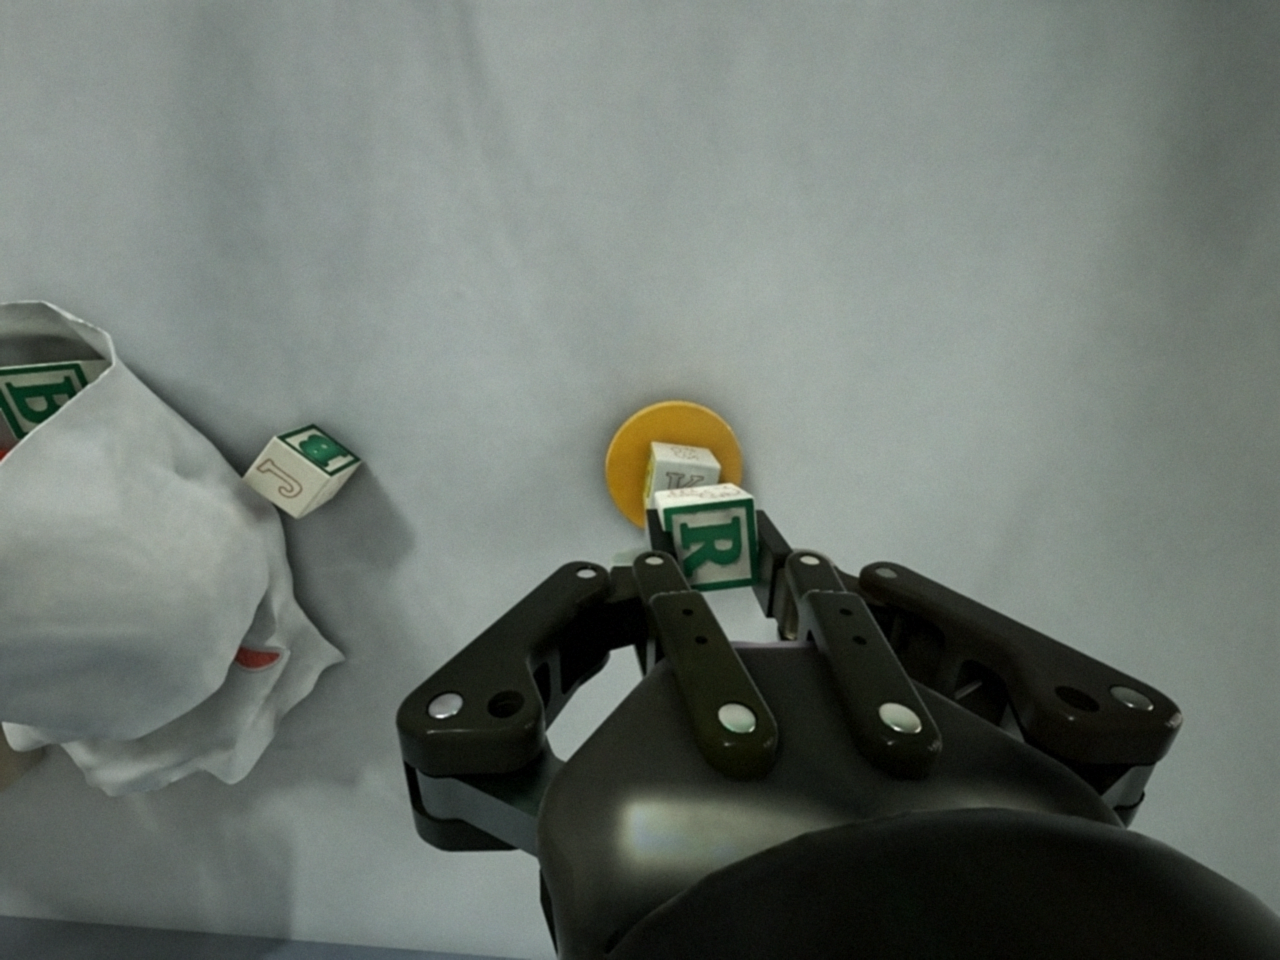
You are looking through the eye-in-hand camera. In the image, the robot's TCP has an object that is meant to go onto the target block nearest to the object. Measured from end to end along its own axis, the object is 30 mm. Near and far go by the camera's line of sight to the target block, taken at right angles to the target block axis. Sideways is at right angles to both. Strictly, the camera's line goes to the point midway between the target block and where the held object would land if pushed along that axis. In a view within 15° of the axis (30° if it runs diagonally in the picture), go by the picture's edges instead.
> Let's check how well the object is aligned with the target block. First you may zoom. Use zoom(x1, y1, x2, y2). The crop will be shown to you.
zoom(550, 420, 770, 640)
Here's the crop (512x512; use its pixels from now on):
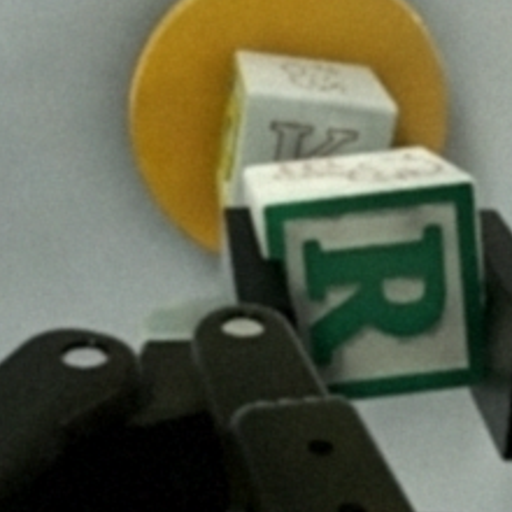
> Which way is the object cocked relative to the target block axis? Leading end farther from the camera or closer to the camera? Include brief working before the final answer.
If it were straight, the object would be seen about 26° from end-on
It's seen about 16° from end-on
Its tail end leans 26 - 16 = 10° closer to the camera, so its leading end points farther from the camera
=> Farther
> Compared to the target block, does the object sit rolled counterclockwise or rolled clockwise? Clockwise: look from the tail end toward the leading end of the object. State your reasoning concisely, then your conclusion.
Across its leading end, its midline runs from [250, 256] to [431, 235]
Matched to the target block, that would run from [251, 234] to [430, 256]
So it's rolled about 14° counterclockwise
=> Counterclockwise
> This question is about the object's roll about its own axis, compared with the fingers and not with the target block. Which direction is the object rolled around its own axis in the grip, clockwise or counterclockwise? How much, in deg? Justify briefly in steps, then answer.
Across its leading end, its midline runs from [250, 256] to [431, 235]
Square in the fingers, that would run from [250, 245] to [431, 245]
So it's rolled about 7° counterclockwise
=> Counterclockwise, 7°
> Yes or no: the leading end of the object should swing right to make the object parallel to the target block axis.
Yes
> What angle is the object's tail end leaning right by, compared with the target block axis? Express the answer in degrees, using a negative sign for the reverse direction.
4
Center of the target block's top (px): [310, 171]
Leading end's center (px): [341, 245]
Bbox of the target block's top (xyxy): [222, 87, 400, 249]
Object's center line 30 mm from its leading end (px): [377, 295]
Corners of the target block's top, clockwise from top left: [245, 87], [400, 107], [371, 249], [222, 232]
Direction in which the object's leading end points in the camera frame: [-0.04, -0.13, 0.99]
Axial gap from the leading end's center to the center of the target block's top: 35.5 mm
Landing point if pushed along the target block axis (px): [312, 169]
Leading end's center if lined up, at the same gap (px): [339, 247]
